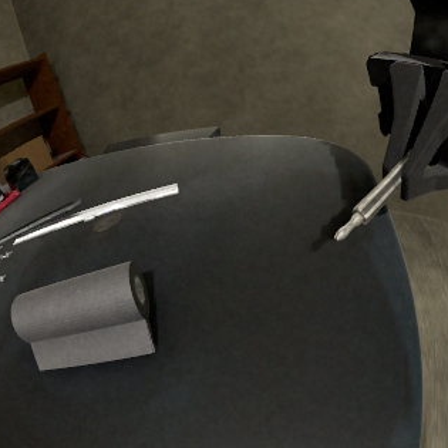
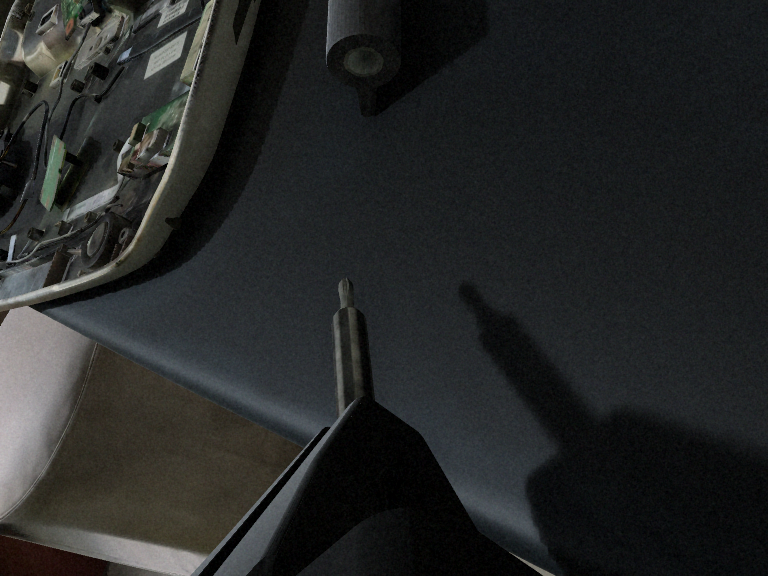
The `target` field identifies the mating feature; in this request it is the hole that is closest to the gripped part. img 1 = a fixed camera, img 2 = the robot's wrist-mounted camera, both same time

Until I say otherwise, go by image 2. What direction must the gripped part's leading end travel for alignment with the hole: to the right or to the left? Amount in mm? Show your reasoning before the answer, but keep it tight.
Leading end at (345, 280), hole at (363, 62)
Gap along the axis ≈ 65.1 mm
Pushed straight in, it lands at (351, 61)
Its miss has a component of 12.1 px to the left
Scale that way ≈ 3.96 px/mm
Offset = 12.1 / 3.96 = 3.1 mm
So: Right, 3.1 mm

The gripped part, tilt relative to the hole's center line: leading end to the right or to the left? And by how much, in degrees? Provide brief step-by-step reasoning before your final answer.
Leading end at (345, 280)
30 mm back along its center line: (352, 369)
If it were straight, that would be at (341, 408)
The difference has a component of 10.3 px to the right
At about 5.17 px/mm, that's 10.3 / 5.17 = 2.0 mm
Its rear end leans asin(2.0 / 30) = 4° that way, so its leading end points to the left
So: Left, 4°

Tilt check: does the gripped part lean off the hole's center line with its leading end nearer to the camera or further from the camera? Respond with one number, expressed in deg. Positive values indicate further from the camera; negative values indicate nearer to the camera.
24
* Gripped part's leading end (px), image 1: (335, 239)
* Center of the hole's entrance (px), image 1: (139, 290)
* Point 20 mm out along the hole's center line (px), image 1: (201, 274)
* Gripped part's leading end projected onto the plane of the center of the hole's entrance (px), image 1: (137, 289)

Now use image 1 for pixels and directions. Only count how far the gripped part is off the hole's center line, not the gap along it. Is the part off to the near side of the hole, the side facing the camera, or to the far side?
near
